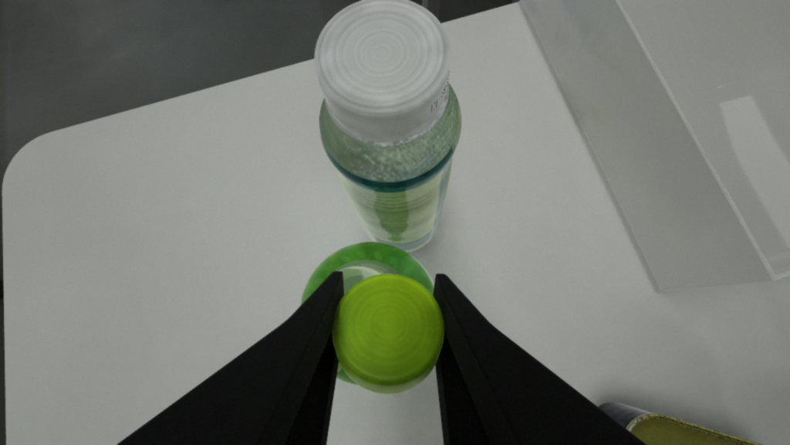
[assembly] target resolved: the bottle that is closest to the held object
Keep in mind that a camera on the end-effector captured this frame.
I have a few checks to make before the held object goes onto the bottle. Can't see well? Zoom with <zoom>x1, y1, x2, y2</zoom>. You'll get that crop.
<zoom>220, 170, 490, 440</zoom>
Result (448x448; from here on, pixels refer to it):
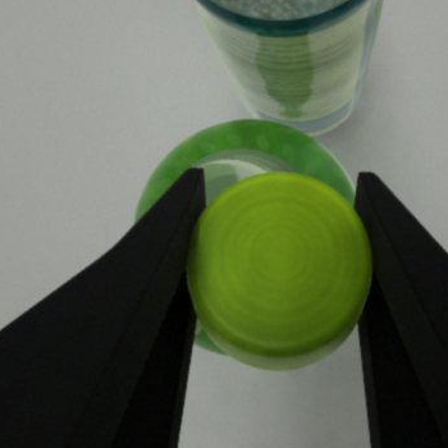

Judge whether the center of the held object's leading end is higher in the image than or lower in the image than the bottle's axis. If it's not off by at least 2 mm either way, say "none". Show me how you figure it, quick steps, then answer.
Leading end at (279, 275), bottle at (216, 229)
Gap along the axis ≈ 11.4 mm
Pushed straight on, it lands at (283, 272)
Its miss has a component of 43.5 px down in the image
Scale that way ≈ 5.37 px/mm
Offset = 43.5 / 5.37 = 8.1 mm
=> Lower

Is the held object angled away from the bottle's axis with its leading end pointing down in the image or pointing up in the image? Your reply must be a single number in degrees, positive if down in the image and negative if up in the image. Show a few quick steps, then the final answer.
Leading end at (279, 275)
10 mm back along its center line: (279, 257)
If it were straight, that would be at (274, 279)
The difference has a component of 21.4 px up in the image
At about 6.61 px/mm, that's 21.4 / 6.61 = 3.2 mm
Its back end leans asin(3.2 / 10) = 19° that way, so its leading end points down in the image
=> 19

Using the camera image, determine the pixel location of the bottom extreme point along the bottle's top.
(214, 299)

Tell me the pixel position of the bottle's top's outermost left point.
(150, 229)

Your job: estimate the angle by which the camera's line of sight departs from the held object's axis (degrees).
16 degrees

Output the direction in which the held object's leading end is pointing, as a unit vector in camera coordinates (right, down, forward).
[-0.02, 0.55, 0.84]
